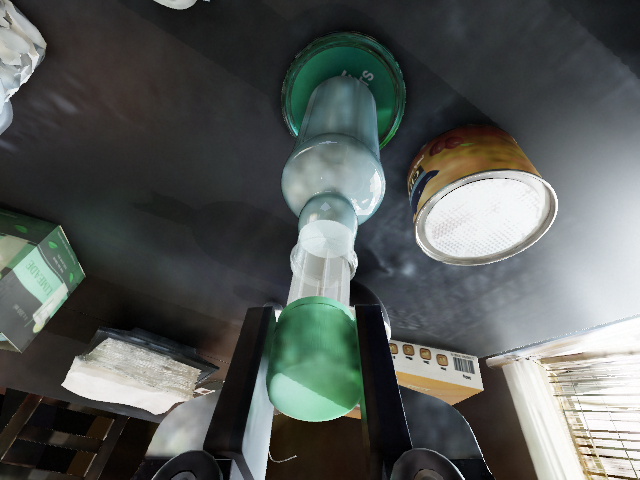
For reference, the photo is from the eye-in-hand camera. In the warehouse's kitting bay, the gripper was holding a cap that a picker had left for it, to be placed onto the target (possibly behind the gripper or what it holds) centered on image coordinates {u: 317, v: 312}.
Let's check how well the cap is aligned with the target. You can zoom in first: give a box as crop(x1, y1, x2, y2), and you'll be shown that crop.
crop(220, 240, 430, 450)
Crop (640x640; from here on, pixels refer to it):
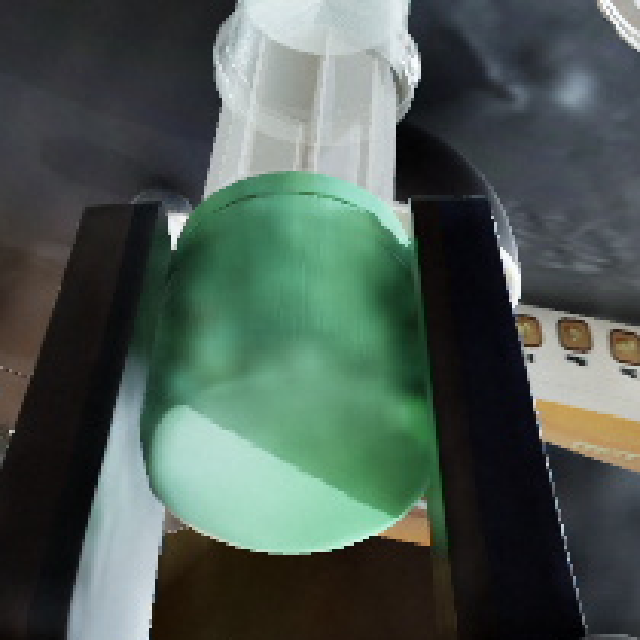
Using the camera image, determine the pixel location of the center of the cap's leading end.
(292, 266)
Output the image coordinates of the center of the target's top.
(297, 219)
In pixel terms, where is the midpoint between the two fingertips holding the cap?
(292, 269)
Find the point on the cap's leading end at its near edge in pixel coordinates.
(301, 169)
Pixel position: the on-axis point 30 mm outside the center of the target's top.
(259, 537)
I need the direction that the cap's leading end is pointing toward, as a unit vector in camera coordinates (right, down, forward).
[0.01, -0.44, 0.90]
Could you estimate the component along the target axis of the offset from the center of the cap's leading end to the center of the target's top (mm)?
5.1
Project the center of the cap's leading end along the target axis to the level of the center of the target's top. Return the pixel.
(298, 221)
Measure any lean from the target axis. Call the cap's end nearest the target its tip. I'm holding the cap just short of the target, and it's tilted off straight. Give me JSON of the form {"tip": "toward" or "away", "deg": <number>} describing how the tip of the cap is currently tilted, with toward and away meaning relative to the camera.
{"tip": "away", "deg": 20}
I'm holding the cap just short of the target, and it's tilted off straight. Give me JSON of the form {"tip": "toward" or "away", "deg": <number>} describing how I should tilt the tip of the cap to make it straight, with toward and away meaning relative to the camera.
{"tip": "toward", "deg": 20}
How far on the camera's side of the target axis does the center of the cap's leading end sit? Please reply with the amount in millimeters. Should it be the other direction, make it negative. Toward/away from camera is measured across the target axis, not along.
-0.5
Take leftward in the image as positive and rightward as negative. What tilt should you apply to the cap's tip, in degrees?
-4°
